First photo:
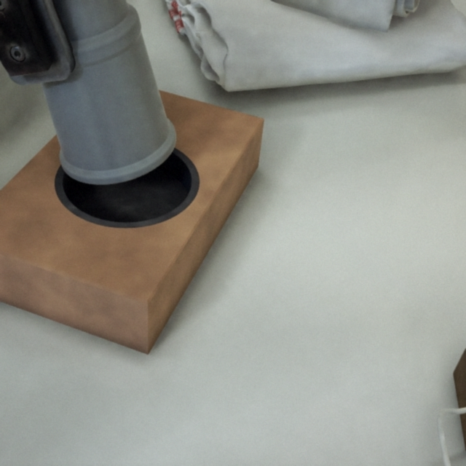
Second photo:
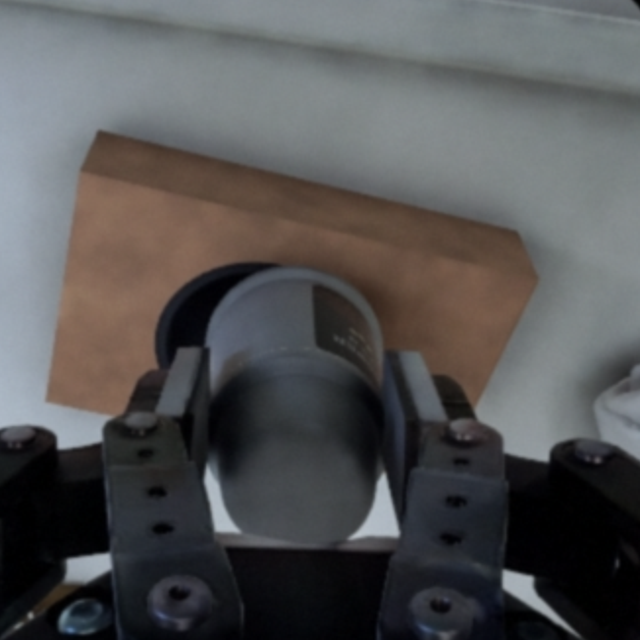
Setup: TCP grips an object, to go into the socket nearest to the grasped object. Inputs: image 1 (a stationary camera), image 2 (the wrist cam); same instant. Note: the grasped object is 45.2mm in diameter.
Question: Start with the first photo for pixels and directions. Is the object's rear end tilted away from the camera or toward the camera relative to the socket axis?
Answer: Away
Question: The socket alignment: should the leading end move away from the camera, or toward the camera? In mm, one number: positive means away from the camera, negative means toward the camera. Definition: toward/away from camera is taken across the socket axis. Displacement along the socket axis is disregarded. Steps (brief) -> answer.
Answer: The first photo: leading end at (119, 149), socket at (128, 179)
The second photo: leading end at (293, 347), socket at (256, 350)
Let g be the gap along the axis, d the offset away from the first photo's camera, and s the offset to the right in the first photo
s ≈ -2.9 mm
In the first photo it looks 11.5 mm out along the axis: 0.78 g + 0.63 d = 11.5
In the second photo it looks 9.5 mm across the axis (right is positive): 0.96 d + 0.28 s = 9.5
Solving: g = 6.1 mm, d = 10.7 mm
Final answer: -10.7
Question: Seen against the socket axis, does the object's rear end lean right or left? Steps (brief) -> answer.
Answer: Leading end at (119, 149)
50 mm back along its center line: (82, 28)
If it were straight, that would be at (114, 29)
The difference has a component of 32.7 px left
At about 3.02 px/mm, that's 32.7 / 3.02 = 10.8 mm
Its rear end leans asin(10.8 / 50) = 12° that way, so its leading end points right
Final answer: Left
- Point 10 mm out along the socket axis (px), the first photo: (127, 158)
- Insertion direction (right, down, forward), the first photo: [-0.08, 0.73, 0.68]
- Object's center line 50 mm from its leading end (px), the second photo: (295, 439)
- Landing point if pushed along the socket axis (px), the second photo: (293, 334)
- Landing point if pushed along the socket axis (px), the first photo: (119, 162)
